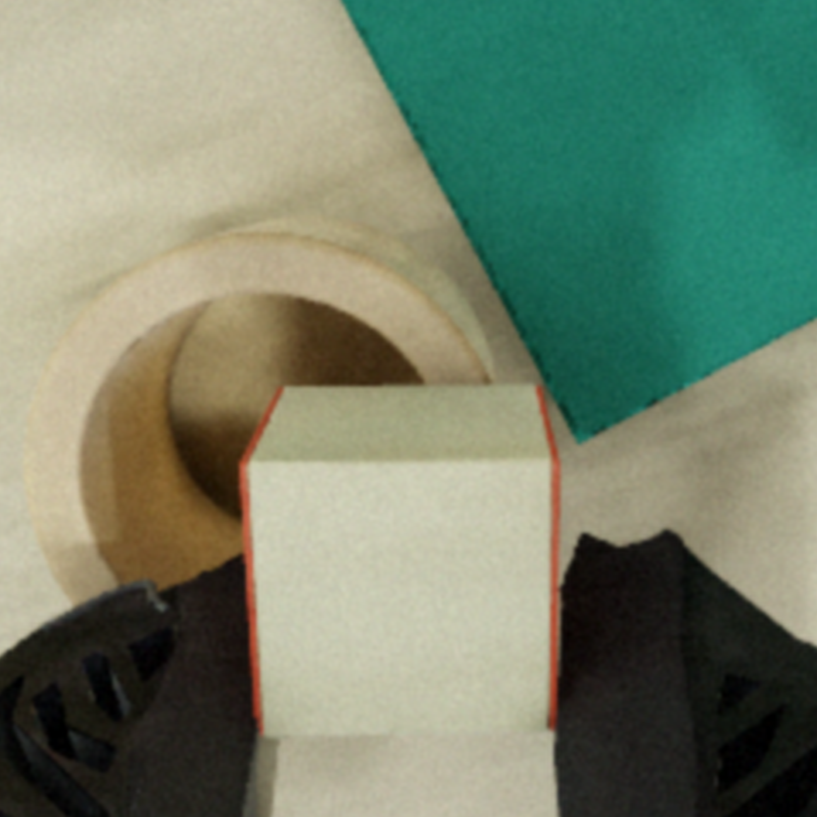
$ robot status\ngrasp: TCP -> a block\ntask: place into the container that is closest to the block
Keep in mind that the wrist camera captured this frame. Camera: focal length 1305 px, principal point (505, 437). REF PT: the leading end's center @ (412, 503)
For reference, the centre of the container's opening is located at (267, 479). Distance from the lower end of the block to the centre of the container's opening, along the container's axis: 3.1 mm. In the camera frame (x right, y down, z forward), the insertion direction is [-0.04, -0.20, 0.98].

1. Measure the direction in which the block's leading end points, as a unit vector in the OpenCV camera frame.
[-0.04, -0.29, 0.96]
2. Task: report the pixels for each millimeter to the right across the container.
8.4
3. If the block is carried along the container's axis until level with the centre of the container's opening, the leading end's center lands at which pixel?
(413, 496)
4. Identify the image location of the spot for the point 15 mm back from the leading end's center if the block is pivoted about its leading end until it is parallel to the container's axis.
(408, 538)
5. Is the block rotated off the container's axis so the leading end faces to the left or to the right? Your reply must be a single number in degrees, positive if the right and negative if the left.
0
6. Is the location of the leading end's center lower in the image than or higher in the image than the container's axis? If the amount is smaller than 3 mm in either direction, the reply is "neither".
neither
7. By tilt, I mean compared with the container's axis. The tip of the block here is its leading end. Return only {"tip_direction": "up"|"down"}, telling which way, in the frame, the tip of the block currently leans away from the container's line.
{"tip_direction": "up"}
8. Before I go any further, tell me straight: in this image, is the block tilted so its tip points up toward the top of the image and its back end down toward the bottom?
Yes
